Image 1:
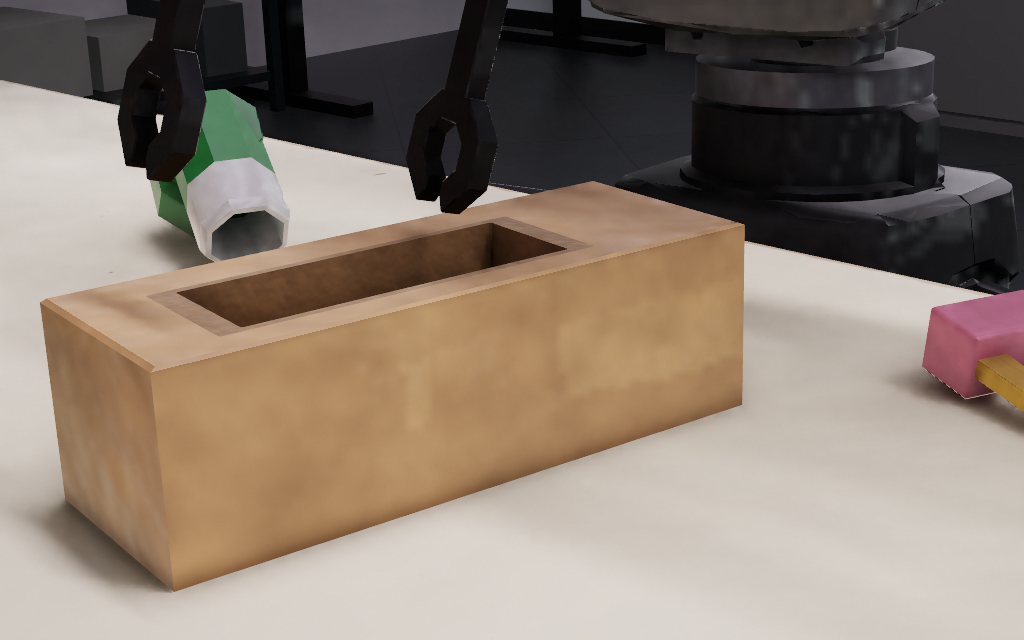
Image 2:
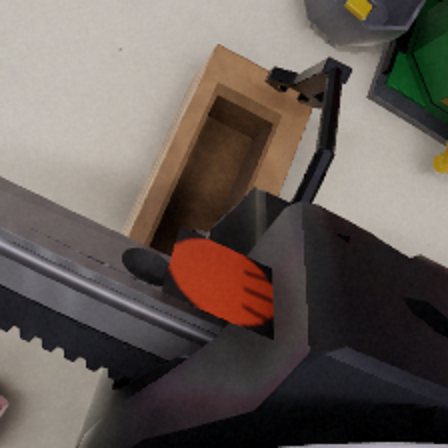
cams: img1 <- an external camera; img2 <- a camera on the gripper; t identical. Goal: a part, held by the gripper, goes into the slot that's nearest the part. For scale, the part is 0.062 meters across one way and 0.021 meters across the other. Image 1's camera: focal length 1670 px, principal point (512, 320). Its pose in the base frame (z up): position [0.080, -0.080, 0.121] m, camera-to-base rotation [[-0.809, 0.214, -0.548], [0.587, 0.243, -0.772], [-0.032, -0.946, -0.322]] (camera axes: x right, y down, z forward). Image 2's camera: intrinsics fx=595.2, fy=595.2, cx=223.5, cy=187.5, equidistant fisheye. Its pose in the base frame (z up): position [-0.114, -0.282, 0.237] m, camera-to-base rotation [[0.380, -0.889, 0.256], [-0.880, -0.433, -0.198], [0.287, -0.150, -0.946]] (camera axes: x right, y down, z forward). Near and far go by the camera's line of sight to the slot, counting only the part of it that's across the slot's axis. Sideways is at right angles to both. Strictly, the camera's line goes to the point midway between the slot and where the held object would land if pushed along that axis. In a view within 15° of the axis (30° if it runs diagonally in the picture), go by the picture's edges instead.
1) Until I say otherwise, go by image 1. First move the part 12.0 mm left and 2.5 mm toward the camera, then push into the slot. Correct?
No. That move goes the wrong way. Swing the part's tail end 16.2° left and 3.6° toward the camera, pivoting on its leading end. Move the part 12.0 mm right and 2.5 mm toward the camera. Then slide it straight in.
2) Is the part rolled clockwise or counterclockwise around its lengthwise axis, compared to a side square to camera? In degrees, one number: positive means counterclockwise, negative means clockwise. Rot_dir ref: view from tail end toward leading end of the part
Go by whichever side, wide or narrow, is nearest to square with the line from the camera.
31.7
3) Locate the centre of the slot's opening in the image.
(377, 270)
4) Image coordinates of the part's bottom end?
(302, 191)
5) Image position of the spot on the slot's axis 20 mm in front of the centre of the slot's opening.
(370, 157)
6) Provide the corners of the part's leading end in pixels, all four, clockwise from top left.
(120, 163), (430, 199), (465, 216), (150, 182)
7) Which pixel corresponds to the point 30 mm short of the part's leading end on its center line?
(339, 19)
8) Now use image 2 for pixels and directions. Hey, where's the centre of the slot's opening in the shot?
(212, 187)
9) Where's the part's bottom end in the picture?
(255, 167)
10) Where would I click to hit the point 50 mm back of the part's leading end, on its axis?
(284, 172)
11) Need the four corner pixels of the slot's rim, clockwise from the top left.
(217, 94), (274, 124), (206, 285), (143, 257)
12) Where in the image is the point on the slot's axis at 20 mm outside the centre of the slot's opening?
(228, 178)
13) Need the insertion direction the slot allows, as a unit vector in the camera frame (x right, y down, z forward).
[-0.29, 0.15, 0.95]
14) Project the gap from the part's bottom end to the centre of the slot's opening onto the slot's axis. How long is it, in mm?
14.1 mm
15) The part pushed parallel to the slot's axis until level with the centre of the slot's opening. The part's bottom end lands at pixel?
(241, 174)
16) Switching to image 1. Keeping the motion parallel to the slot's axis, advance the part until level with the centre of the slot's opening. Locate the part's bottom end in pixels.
(307, 270)
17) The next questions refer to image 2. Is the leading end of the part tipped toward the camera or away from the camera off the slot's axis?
Away
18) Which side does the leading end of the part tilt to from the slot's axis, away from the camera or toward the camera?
Away
